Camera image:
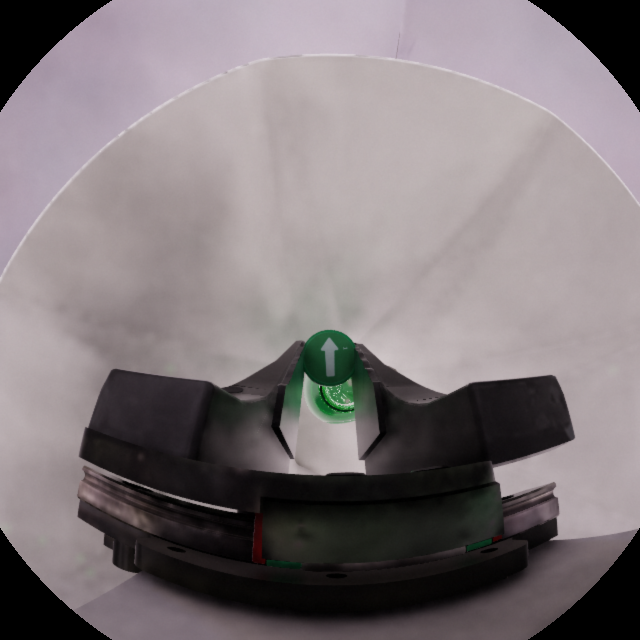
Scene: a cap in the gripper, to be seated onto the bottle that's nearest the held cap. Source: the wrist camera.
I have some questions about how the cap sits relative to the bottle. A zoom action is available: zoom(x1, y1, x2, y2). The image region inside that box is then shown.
zoom(270, 270, 430, 430)
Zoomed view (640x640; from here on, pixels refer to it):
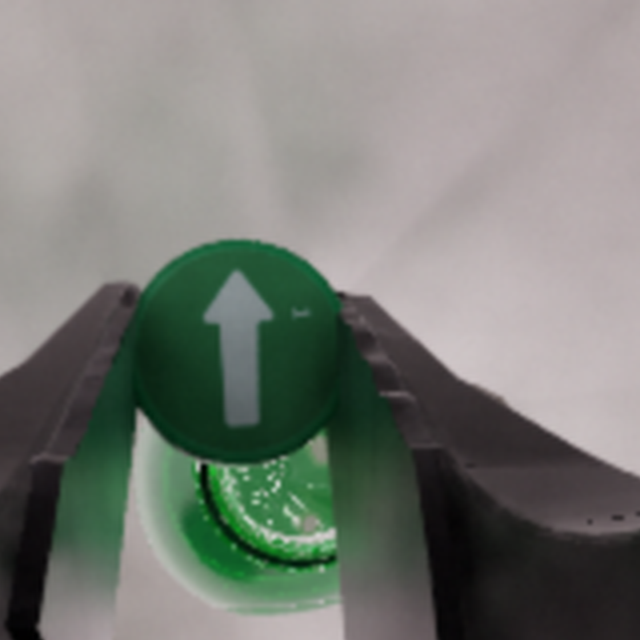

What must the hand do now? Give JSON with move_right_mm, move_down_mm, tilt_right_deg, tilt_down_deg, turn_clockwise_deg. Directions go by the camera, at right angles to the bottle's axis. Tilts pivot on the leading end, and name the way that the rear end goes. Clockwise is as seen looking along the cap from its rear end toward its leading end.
{"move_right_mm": 9.7, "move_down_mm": 14.5, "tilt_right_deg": -1, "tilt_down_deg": -1, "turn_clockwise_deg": 0}

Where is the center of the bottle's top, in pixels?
(307, 464)

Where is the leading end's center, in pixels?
(236, 360)

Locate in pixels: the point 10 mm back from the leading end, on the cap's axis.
(238, 351)

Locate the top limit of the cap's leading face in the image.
(236, 254)

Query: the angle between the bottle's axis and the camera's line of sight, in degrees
4.6 deg

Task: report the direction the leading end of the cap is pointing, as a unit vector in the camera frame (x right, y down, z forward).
[0.01, 0.26, 0.97]

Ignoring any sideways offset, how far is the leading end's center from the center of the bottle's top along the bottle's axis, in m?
Unclear when looking along the axis: probably 0.0000 to 0.0080 m. A side view would settle it.

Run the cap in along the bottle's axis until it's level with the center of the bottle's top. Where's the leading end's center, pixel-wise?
(236, 361)
